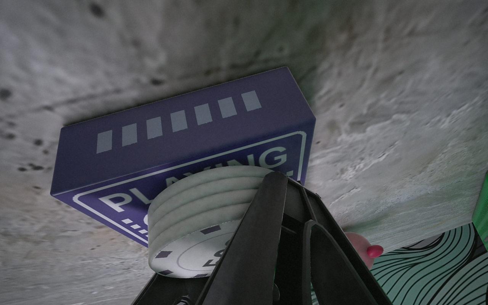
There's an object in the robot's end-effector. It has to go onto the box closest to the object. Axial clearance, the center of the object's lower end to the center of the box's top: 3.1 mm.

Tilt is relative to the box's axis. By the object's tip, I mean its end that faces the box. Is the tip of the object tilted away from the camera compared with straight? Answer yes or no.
yes
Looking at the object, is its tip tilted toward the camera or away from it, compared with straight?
away
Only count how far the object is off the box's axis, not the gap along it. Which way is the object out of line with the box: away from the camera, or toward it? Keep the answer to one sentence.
It is out of line toward the camera.
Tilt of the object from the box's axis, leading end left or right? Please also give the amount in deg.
1° right
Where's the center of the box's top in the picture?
(223, 221)
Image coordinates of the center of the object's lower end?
(221, 206)
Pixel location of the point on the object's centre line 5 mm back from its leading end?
(224, 222)
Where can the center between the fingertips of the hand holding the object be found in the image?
(232, 230)
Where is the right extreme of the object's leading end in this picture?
(287, 190)
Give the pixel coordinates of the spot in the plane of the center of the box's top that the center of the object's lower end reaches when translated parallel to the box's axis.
(219, 196)
